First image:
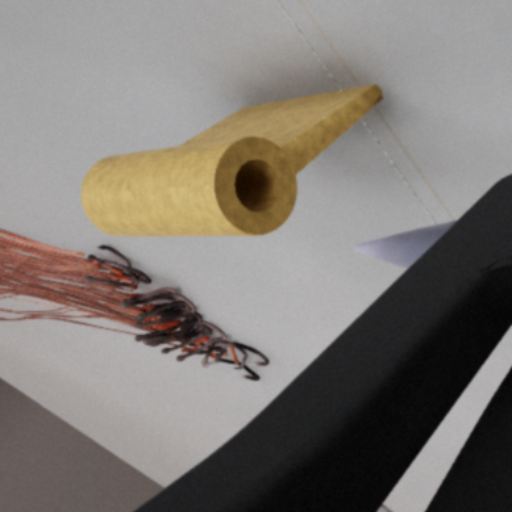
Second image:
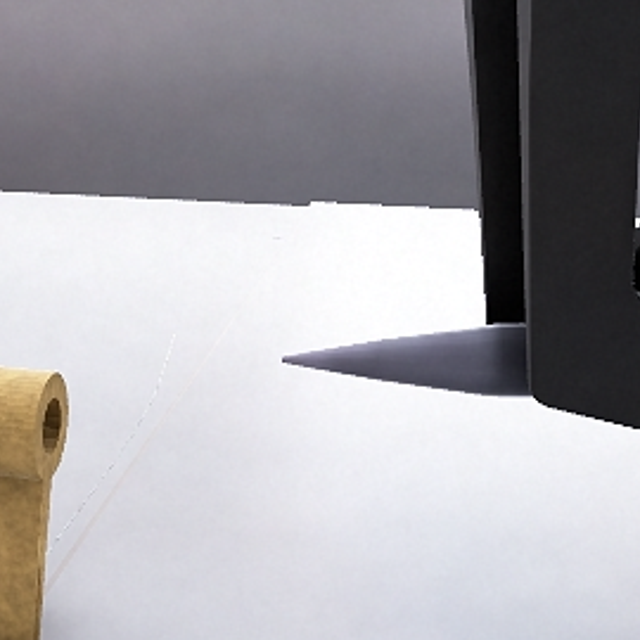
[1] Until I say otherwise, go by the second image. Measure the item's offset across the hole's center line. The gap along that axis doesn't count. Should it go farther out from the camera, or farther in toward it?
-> Farther out from the camera, 4 mm.
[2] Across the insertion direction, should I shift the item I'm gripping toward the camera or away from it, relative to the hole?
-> I should shift it away from the camera.
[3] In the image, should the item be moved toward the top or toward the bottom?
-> Bottom
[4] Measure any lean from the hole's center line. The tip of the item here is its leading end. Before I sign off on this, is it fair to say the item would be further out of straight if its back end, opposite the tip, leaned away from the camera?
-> Yes
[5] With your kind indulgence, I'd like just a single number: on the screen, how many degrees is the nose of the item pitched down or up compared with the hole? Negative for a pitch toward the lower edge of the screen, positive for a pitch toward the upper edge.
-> -5°
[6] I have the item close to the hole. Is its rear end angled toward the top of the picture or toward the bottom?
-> Top
